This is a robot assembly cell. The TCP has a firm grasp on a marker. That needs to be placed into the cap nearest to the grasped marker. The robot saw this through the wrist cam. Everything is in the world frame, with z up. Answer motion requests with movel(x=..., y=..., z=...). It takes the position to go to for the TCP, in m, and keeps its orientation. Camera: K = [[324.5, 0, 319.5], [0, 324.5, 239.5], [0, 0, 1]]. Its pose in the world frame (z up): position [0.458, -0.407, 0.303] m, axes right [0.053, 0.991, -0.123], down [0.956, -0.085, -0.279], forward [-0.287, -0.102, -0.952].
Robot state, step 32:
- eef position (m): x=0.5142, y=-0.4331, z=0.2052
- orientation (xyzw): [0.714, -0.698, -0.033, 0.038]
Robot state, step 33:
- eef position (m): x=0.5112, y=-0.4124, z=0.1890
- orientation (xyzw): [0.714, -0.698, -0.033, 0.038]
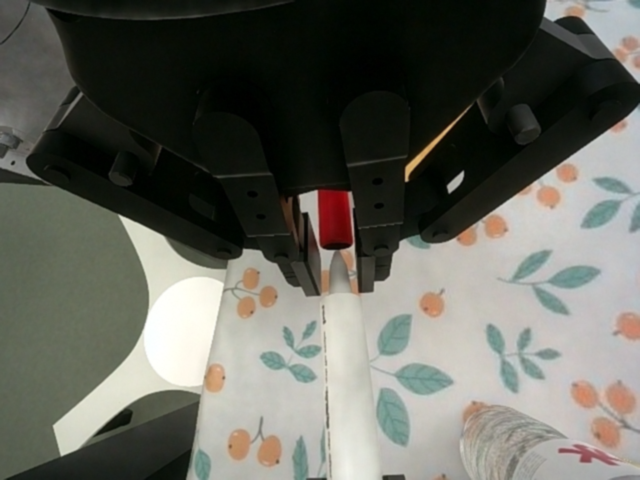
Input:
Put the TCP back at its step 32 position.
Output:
movel(x=0.5142, y=-0.4331, z=0.2052)
